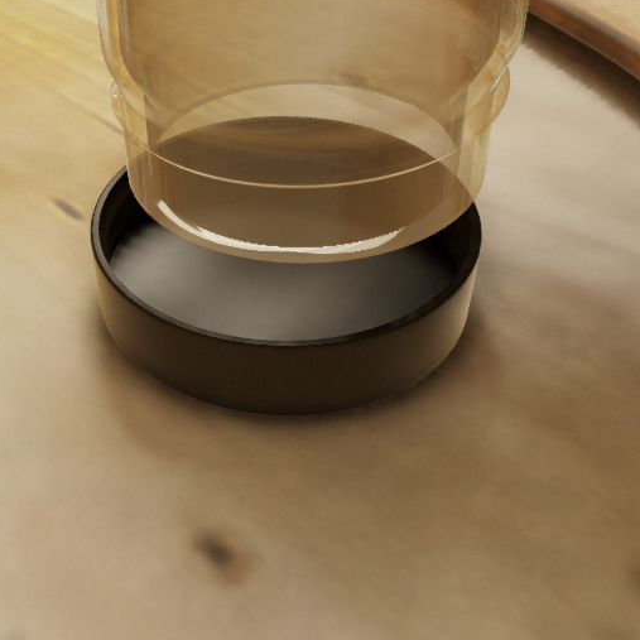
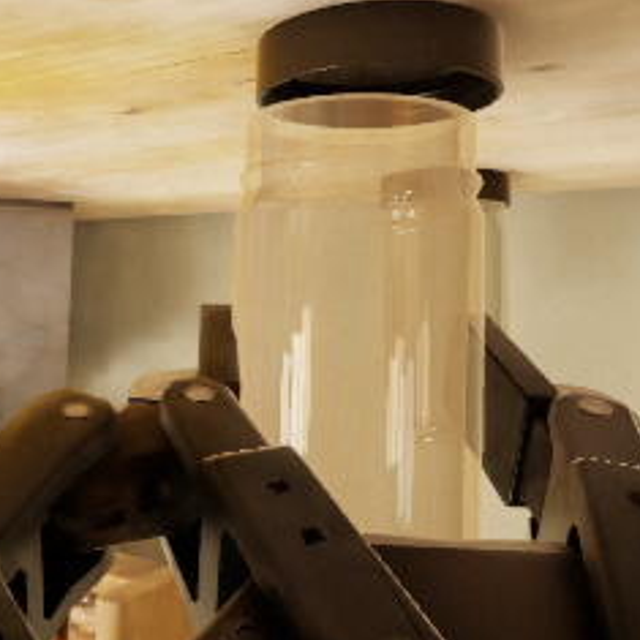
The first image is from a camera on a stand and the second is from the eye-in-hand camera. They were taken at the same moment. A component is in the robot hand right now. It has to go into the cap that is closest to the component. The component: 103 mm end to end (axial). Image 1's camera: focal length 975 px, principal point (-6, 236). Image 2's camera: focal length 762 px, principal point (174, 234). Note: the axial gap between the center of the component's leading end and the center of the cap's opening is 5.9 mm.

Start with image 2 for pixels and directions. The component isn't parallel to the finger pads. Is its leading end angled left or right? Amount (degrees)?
right, 1°
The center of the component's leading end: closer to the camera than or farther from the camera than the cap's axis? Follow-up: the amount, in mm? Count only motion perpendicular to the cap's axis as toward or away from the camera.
closer, 4.5 mm
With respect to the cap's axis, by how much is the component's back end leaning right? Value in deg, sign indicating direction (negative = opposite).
-1
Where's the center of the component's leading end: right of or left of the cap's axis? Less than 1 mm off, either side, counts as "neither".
left
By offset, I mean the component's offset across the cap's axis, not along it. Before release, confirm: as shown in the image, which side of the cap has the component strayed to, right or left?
Left
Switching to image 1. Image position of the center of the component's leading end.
(297, 157)
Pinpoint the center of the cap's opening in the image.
(275, 215)
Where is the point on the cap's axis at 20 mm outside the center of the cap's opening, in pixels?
(277, 83)
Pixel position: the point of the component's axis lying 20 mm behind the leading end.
(300, 16)
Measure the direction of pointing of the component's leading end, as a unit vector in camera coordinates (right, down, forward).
[0.17, 0.79, 0.59]
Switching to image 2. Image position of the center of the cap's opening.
(374, 100)
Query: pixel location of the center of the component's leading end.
(358, 124)
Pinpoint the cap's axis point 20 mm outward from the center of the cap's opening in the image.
(375, 196)
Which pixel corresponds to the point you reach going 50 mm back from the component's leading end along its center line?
(351, 374)
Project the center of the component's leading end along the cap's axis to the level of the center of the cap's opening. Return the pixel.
(358, 95)
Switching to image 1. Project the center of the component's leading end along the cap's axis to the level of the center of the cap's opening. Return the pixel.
(296, 193)
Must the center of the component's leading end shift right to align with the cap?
no
